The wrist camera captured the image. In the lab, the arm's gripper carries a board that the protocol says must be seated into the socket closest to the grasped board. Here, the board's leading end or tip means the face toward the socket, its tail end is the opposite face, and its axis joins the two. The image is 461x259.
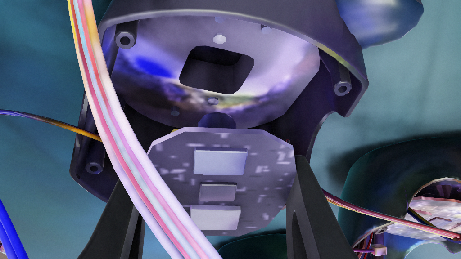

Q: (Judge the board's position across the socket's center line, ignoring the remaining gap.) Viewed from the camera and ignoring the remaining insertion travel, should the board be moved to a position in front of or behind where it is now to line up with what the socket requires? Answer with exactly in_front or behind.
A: in_front
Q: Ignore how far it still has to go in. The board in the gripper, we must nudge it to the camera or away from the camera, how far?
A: To the camera, 5 mm.
